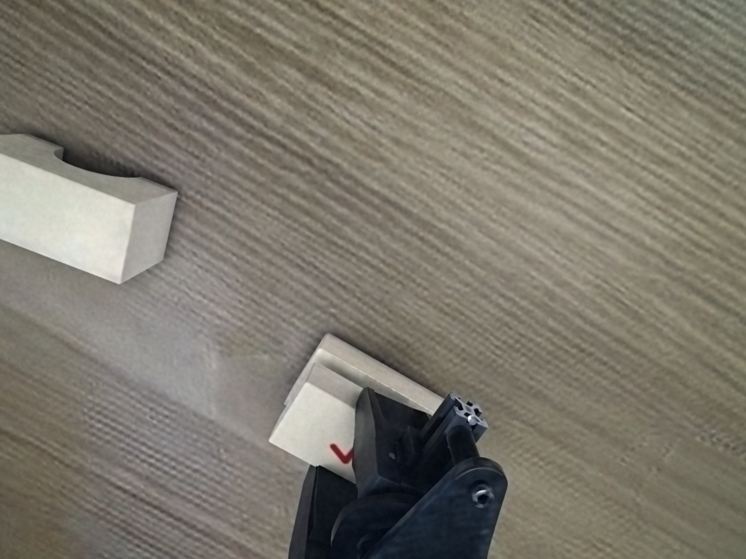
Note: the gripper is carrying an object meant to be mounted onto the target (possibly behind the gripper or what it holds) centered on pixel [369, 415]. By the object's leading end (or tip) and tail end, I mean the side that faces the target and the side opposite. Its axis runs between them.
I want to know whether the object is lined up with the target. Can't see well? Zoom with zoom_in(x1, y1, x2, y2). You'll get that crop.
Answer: zoom_in(200, 279, 480, 559)
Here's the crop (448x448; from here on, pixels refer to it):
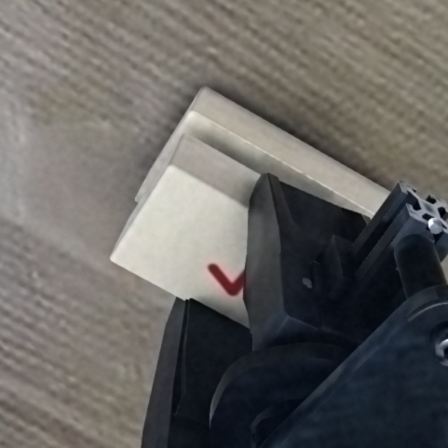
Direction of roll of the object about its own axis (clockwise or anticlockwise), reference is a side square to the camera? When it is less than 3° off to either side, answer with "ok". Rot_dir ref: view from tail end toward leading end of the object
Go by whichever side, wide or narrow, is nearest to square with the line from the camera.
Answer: Clockwise
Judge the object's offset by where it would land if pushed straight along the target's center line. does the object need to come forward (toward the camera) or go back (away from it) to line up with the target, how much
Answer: forward, 2.9 mm
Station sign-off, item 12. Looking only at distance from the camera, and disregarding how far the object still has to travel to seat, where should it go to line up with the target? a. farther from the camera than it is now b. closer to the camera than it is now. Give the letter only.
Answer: b
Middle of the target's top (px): (270, 218)
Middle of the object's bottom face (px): (265, 239)
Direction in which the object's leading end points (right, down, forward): [0.11, -0.33, 0.94]
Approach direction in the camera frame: [0.12, -0.31, 0.94]
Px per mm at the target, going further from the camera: 3.6
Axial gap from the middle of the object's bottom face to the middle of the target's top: 4.3 mm
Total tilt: 1°
